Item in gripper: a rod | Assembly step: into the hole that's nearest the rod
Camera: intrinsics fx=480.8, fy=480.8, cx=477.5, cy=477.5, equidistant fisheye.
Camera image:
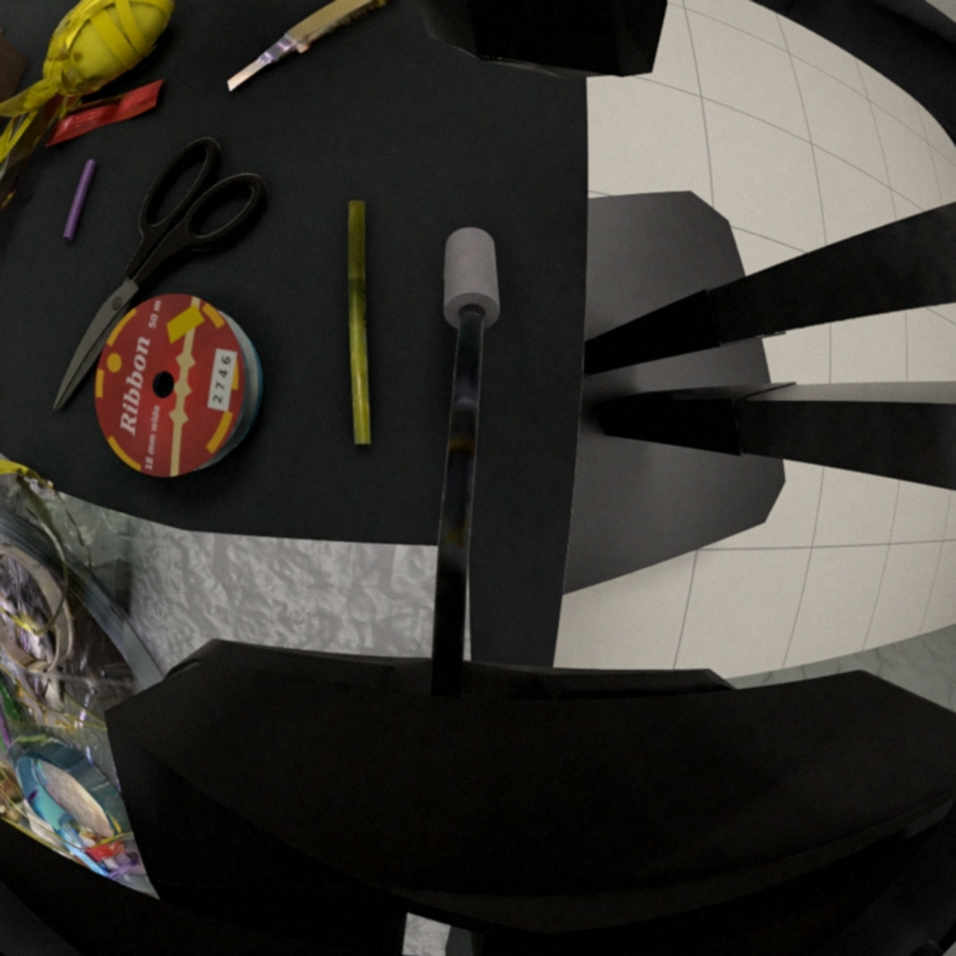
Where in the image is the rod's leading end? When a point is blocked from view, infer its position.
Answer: (471, 317)
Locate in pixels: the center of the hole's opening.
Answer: (471, 312)
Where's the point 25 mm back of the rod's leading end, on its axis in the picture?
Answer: (467, 378)
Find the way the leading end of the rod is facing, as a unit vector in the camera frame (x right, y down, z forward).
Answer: [0.05, -0.91, 0.40]
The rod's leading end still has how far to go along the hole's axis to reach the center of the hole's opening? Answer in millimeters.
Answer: 1.6 mm
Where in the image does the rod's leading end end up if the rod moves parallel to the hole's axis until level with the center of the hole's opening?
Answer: (471, 313)
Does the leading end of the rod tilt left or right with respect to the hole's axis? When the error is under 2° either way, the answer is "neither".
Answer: Right
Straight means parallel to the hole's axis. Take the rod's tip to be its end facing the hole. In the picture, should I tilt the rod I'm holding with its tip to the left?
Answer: Yes
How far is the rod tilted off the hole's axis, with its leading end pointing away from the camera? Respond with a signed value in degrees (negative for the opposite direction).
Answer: -3
